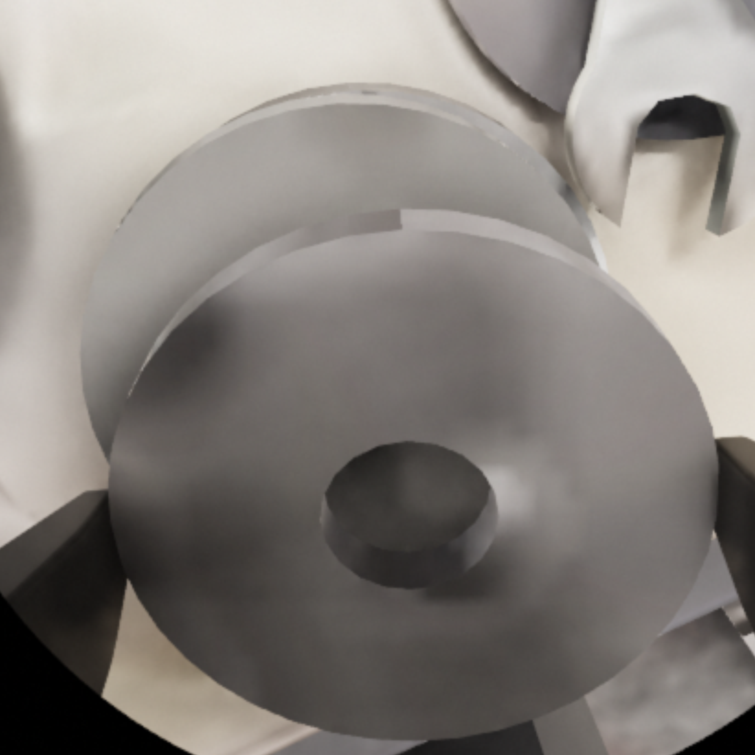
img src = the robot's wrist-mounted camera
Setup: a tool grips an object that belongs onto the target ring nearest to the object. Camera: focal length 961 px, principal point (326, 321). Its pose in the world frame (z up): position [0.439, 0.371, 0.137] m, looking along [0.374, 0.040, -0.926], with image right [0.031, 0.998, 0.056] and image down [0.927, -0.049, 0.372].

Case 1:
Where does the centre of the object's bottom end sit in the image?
(406, 483)
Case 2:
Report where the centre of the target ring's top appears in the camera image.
(349, 372)
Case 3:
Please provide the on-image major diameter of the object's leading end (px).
576
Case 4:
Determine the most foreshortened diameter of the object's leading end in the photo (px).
487
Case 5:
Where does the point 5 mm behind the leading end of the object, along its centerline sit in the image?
(408, 505)
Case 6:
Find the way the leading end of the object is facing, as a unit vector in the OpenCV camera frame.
[0.04, -0.41, 0.91]
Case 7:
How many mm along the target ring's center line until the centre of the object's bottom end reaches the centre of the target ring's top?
14.4 mm
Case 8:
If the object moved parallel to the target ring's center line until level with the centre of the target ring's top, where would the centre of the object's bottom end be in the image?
(393, 430)
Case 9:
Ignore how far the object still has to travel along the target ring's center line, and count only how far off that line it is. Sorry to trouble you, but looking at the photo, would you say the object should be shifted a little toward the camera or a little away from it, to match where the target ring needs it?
toward
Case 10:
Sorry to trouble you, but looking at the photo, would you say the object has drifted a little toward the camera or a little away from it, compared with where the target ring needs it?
away
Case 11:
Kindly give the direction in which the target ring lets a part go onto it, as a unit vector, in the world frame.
[0.00, 0.00, -1.00]
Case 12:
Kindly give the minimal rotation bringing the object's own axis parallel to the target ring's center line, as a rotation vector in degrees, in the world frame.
[-5, -2, 0]
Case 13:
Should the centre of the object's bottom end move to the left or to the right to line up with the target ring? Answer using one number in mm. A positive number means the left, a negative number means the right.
4.3
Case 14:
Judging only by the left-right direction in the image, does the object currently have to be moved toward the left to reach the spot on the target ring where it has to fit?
Yes
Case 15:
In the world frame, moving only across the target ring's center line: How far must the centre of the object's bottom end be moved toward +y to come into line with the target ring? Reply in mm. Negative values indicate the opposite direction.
-6.1
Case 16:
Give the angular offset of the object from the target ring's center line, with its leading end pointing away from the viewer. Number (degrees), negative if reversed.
-1
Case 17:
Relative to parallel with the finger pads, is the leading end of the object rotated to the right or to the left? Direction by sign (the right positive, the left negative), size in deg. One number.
0
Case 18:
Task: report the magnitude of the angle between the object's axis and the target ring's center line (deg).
6
